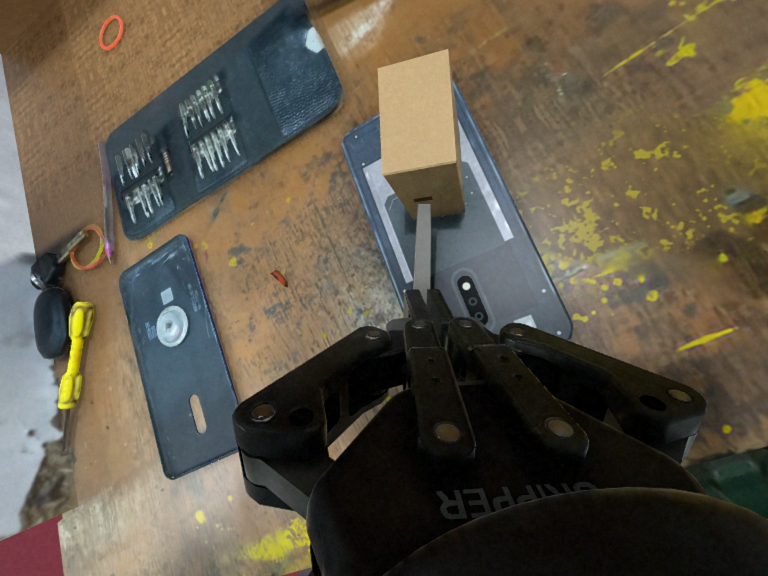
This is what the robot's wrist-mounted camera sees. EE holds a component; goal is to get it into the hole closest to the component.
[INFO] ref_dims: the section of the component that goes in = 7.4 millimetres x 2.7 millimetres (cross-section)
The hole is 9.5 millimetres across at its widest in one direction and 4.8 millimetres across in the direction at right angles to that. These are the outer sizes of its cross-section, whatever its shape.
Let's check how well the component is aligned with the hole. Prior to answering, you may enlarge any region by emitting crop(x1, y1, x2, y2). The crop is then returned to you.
crop(340, 160, 460, 280)
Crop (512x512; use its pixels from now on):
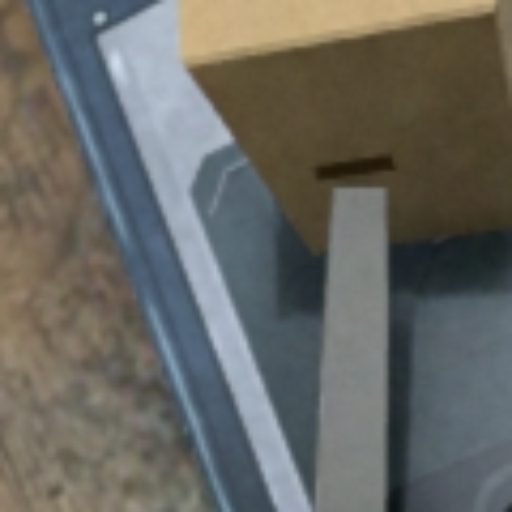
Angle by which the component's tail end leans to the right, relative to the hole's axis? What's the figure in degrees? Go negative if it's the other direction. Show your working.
Leading end at (359, 187)
30 mm back along its center line: (352, 453)
If it were straight, that would be at (374, 452)
The difference has a component of 23.3 px to the left
At about 8.93 px/mm, that's 23.3 / 8.93 = 2.6 mm
Its tail end leans asin(2.6 / 30) = 5° that way, so its leading end points to the right
So: -5
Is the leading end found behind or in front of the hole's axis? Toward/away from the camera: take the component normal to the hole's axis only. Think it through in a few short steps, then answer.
Leading end at (359, 187), hole at (353, 168)
Gap along the axis ≈ 4.9 mm
Pushed straight in, it lands at (356, 146)
Its miss has a component of 21.5 px toward the viewer
Scale that way ≈ 3.38 px/mm
Offset = 21.5 / 3.38 = 6.4 mm
So: in front
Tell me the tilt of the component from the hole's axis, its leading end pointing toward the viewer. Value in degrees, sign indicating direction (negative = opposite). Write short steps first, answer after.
If it were straight, the component would be seen about 69° from end-on
It's seen about 89° from end-on
Its tail end leans 89 - 69 = 20° away from the viewer, so its leading end points toward the viewer
So: 20
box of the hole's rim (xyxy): [308, 154, 396, 181]
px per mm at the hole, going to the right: 8.7
